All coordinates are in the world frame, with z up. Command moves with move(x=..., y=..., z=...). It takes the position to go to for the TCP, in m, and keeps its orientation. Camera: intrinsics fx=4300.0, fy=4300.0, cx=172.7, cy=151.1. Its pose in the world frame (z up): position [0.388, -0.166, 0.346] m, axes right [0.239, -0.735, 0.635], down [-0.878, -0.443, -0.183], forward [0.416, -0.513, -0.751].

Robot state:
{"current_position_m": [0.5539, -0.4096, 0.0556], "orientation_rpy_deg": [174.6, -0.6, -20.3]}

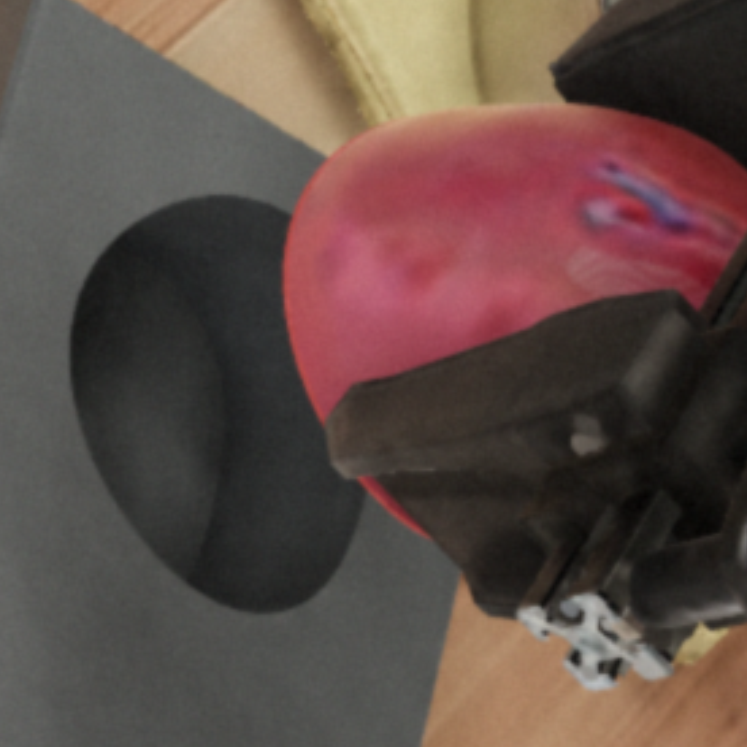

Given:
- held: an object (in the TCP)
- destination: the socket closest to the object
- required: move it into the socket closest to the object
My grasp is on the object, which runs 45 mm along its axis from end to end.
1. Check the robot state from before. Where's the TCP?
[0.5539, -0.4096, 0.0556]
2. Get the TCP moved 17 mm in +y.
move(x=0.5539, y=-0.3926, z=0.0556)
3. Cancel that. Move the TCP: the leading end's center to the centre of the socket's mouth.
move(x=0.5516, y=-0.4105, z=0.0239)
